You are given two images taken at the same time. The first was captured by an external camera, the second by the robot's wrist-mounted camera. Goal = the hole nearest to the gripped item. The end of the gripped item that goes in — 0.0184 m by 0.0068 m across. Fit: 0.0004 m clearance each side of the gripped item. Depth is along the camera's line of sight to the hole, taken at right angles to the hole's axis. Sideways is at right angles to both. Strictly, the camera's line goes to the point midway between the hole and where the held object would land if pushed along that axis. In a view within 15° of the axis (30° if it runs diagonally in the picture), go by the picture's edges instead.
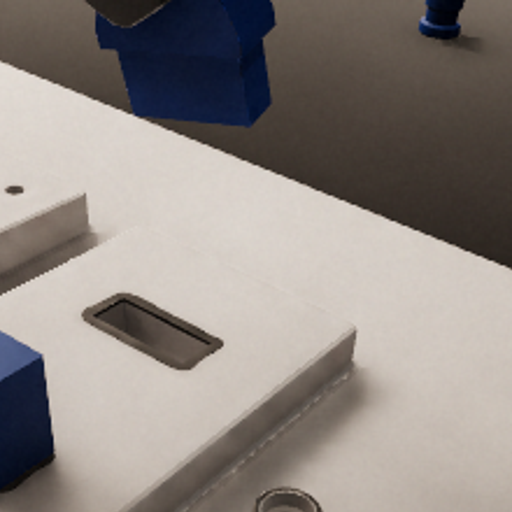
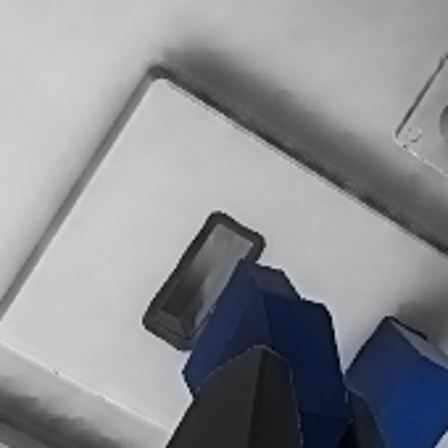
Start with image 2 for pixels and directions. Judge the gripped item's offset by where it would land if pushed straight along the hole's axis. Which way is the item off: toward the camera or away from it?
Toward the camera, 7.7 mm.
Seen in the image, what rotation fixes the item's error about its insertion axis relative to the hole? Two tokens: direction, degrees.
clockwise 11
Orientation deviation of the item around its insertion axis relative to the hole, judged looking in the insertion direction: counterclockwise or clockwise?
counterclockwise
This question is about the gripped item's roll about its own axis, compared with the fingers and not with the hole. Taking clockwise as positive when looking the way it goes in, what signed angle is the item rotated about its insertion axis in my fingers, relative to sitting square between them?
-13°
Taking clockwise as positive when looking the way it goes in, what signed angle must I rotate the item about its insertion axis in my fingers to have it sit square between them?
13°
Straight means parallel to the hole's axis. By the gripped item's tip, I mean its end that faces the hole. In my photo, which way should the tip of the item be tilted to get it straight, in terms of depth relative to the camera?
Away from the camera
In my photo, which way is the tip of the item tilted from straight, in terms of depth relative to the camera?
Toward the camera
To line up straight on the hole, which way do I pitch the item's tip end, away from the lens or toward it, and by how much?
Away from the lens, 13°
